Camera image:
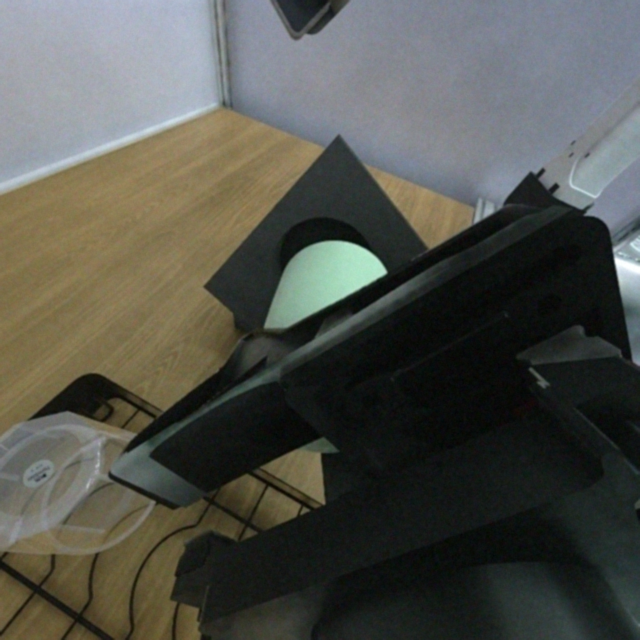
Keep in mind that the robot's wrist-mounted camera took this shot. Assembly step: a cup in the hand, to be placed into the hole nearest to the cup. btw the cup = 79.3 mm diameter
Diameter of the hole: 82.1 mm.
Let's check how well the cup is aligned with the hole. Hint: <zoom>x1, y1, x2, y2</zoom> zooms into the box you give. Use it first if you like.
<zoom>230, 120, 440, 330</zoom>
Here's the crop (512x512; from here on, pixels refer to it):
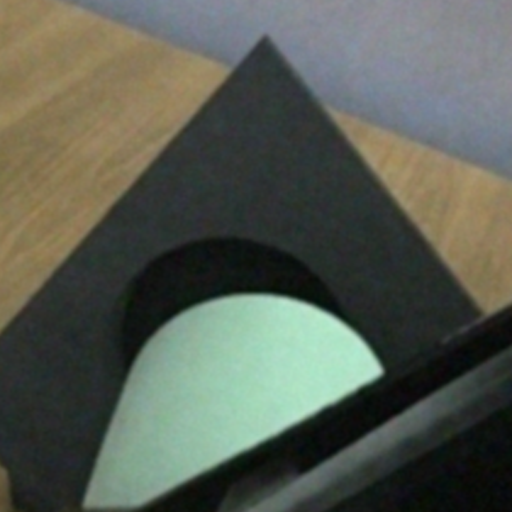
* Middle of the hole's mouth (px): (224, 371)
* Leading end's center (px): (254, 421)
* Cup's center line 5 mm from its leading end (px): (253, 431)
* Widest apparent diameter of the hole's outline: 254 px
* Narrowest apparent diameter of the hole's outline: 245 px
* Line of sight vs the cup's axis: 33°
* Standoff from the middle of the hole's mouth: 2.15 cm
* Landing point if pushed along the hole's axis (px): (258, 396)

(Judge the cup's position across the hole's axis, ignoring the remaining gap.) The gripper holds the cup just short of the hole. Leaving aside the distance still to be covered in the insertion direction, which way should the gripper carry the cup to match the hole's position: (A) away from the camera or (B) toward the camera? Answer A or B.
B

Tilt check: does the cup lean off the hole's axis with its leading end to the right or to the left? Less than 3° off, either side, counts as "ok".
ok

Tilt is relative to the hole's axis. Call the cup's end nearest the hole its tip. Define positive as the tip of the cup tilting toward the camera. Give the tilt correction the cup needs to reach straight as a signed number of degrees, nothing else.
-10
